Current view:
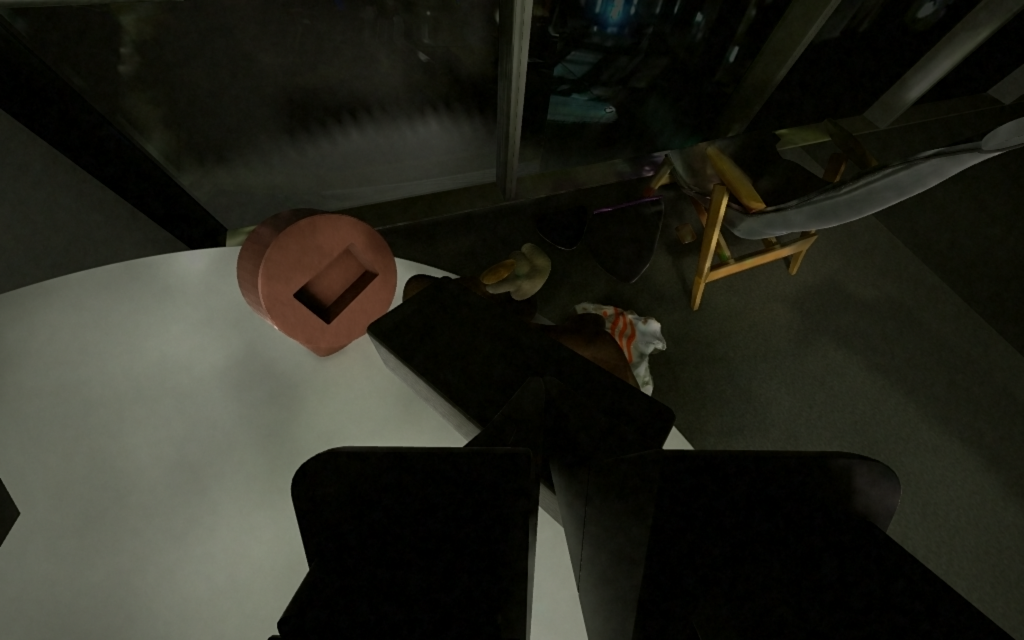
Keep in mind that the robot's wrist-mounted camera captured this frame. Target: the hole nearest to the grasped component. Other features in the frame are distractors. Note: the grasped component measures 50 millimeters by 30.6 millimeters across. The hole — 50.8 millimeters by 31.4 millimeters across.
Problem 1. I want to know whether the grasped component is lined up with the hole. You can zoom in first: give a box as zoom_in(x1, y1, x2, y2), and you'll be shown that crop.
zoom_in(230, 130, 590, 490)
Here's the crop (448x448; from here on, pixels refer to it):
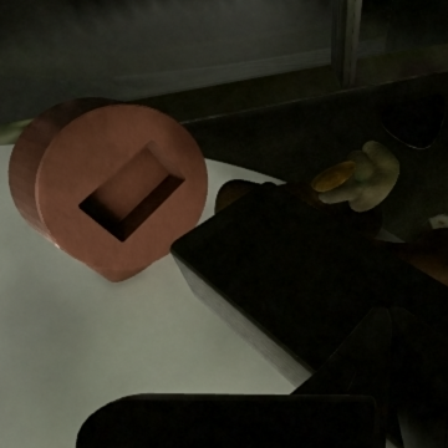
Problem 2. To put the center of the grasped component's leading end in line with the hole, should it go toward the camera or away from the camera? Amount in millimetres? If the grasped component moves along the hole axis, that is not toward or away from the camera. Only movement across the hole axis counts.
away, 5.8 mm
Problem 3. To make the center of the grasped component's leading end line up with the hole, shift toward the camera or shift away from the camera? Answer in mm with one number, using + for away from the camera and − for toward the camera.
5.8
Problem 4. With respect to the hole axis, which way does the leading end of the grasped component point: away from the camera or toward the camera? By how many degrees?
toward, 5 degrees
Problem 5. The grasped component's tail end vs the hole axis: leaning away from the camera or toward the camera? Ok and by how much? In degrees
away, 5 degrees
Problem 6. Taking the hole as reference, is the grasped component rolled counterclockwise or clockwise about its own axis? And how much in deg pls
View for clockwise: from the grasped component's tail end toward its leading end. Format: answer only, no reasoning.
clockwise, 12 degrees
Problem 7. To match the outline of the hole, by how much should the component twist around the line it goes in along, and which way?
Anticlockwise, 12°.
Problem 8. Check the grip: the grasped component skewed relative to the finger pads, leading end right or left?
left
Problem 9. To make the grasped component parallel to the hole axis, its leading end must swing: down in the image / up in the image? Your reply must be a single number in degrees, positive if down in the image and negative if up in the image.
10
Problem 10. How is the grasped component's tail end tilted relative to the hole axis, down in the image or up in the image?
down
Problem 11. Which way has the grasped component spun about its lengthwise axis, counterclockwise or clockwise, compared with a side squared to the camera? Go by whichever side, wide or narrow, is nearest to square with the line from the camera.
clockwise
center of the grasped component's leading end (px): (229, 235)
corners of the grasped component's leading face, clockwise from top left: (166, 243), (265, 179), (276, 228), (193, 291)
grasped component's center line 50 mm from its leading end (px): (315, 298)
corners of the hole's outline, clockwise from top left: (76, 206), (152, 138), (186, 179), (122, 243)
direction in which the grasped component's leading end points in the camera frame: [-0.77, -0.47, 0.44]
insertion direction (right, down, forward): [-0.82, -0.29, 0.50]
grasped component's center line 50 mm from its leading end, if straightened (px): (321, 275)
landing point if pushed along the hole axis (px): (126, 190)
